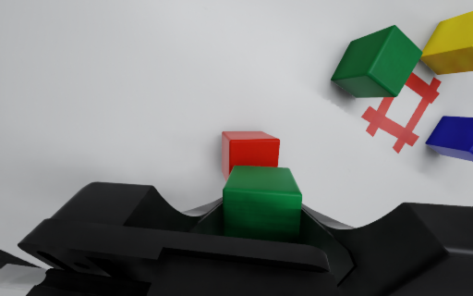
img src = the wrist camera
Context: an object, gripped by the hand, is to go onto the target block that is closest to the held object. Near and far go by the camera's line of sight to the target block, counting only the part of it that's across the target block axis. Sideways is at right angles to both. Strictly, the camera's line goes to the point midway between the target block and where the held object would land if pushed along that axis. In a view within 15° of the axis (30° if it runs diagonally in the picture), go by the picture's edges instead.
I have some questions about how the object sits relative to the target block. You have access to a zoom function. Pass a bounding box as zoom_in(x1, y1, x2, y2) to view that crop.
zoom_in(180, 110, 340, 270)
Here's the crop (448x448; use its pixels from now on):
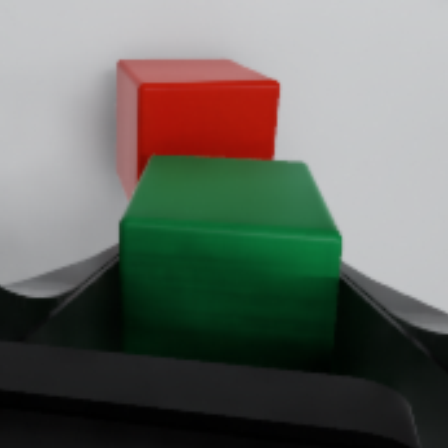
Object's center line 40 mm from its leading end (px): (224, 300)
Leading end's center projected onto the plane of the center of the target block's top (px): (213, 211)

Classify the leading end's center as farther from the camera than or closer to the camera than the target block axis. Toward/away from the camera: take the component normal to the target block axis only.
Farther

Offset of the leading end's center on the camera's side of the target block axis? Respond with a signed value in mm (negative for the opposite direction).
-18
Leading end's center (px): (224, 227)
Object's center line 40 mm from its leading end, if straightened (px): (280, 305)
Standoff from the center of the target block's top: 11 mm
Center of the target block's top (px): (209, 154)
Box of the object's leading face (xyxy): [149, 152, 307, 300]
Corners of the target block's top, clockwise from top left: (139, 85), (282, 82), (270, 214), (137, 226)
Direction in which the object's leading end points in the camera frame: [0.13, -0.21, 0.97]

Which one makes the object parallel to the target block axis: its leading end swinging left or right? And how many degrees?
Left, 15°

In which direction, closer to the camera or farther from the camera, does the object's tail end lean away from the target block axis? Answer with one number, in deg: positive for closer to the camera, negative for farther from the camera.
15

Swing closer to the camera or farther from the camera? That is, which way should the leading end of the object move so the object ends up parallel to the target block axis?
Closer
